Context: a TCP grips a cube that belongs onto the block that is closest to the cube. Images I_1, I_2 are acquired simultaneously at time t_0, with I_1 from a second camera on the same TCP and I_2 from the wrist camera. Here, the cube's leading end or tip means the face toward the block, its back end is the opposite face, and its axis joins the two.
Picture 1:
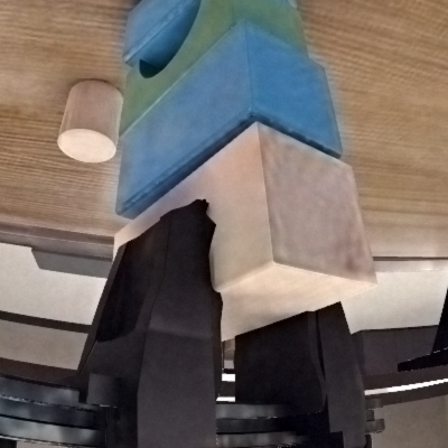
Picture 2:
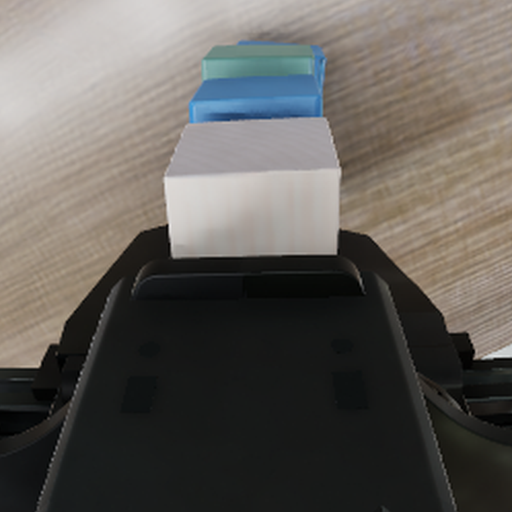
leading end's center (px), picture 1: (221, 204)
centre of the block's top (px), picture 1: (216, 191)
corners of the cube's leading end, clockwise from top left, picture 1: (114, 233), (258, 117), (351, 165), (198, 256)
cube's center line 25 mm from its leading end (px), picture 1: (226, 300)
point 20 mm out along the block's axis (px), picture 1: (215, 264)
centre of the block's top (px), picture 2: (259, 228)
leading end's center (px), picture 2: (259, 244)
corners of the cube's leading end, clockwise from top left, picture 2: (185, 119), (326, 117), (320, 346), (205, 348)
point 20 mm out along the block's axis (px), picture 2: (258, 267)
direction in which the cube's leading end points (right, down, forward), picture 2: [-0.01, -0.53, 0.85]
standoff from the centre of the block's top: 5 mm
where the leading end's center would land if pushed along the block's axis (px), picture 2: (259, 236)
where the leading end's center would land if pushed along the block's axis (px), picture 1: (221, 188)
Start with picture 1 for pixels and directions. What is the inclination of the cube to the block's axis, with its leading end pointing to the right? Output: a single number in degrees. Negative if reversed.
-2.7
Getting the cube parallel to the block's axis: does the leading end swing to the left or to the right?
right
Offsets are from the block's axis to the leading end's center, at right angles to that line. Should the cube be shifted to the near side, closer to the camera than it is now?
No
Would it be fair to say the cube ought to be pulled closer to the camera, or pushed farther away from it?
pushed
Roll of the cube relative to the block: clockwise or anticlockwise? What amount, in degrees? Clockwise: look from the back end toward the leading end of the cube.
clockwise, 0.4°
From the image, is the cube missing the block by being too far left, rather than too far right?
No
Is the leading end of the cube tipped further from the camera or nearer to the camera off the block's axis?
further
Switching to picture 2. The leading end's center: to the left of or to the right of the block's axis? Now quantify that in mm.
0 mm
